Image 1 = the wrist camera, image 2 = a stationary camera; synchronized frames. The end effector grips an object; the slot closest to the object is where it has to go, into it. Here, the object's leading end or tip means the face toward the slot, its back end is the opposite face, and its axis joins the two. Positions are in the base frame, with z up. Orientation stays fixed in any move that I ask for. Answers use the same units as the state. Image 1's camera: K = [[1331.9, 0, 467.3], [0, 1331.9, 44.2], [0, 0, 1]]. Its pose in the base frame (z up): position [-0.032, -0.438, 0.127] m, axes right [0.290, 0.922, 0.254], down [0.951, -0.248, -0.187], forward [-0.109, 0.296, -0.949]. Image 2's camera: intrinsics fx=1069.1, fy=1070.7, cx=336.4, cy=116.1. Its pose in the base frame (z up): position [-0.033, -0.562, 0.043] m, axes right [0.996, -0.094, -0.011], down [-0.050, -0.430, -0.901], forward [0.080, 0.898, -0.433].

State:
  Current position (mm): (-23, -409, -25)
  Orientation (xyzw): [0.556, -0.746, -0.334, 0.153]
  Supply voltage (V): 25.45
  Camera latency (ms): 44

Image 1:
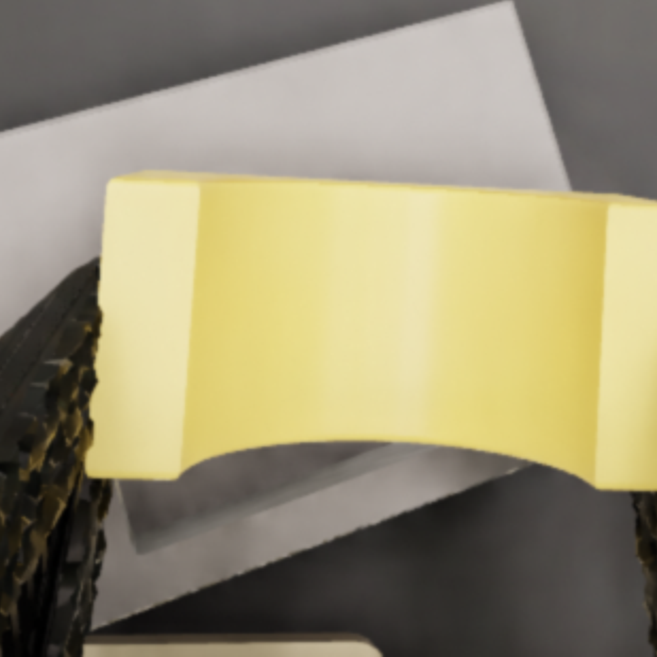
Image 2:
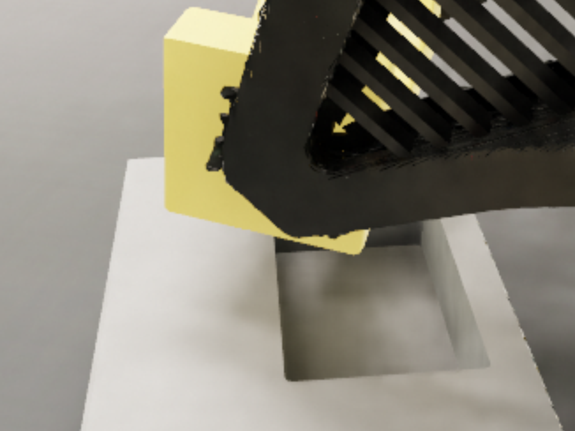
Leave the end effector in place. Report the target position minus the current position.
(0, 0, 0)

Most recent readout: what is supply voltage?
25.45 V
